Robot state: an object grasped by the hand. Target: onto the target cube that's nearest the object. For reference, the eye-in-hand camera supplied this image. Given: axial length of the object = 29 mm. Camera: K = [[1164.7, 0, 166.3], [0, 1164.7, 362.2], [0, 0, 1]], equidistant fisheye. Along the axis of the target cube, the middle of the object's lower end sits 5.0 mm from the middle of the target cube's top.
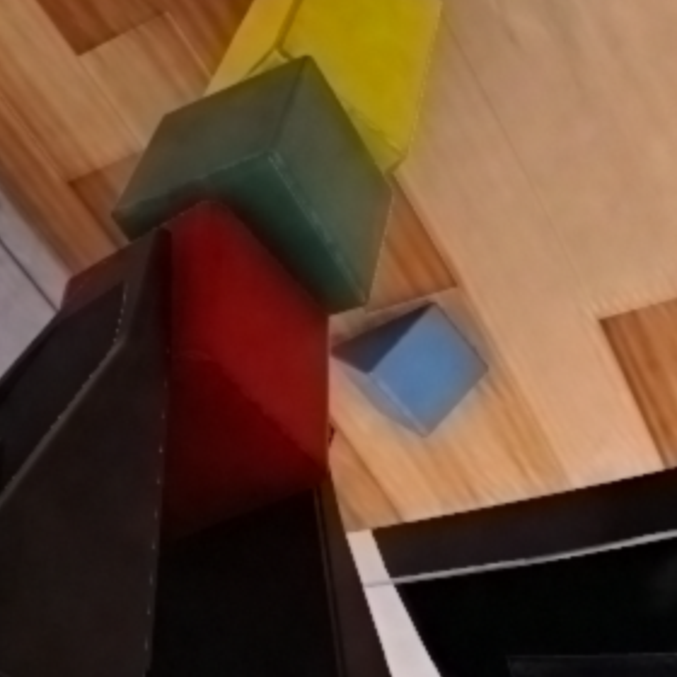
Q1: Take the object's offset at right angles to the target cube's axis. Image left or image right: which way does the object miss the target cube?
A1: Image left

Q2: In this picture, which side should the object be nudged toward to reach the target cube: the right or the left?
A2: It should be nudged toward the right.

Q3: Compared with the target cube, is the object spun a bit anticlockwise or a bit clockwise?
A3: anticlockwise

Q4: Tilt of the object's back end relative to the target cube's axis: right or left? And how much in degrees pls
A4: 10° right

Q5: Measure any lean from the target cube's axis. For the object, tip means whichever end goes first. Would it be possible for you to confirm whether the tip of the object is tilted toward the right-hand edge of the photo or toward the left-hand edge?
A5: It is tilted toward the left-hand edge.

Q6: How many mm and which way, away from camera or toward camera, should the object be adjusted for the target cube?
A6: 5.9 mm toward the camera.

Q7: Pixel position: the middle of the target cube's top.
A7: (238,261)

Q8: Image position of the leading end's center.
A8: (197,302)

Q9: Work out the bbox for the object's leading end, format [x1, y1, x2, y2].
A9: [57, 191, 337, 395]

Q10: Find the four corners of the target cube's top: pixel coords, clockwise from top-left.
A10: (104,215), (272,149), (373,307), (209,356)

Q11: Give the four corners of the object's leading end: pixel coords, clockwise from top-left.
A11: (57,282), (215,191), (337,322), (183,395)

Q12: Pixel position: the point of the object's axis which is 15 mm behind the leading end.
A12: (188,377)

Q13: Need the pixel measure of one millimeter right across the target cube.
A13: 6.9

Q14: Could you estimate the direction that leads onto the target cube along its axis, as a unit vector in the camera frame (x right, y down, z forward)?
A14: [0.28, -0.68, 0.68]

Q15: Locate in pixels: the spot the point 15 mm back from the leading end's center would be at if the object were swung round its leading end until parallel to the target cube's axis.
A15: (169,372)

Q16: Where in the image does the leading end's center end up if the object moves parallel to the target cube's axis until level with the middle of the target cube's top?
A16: (206,280)
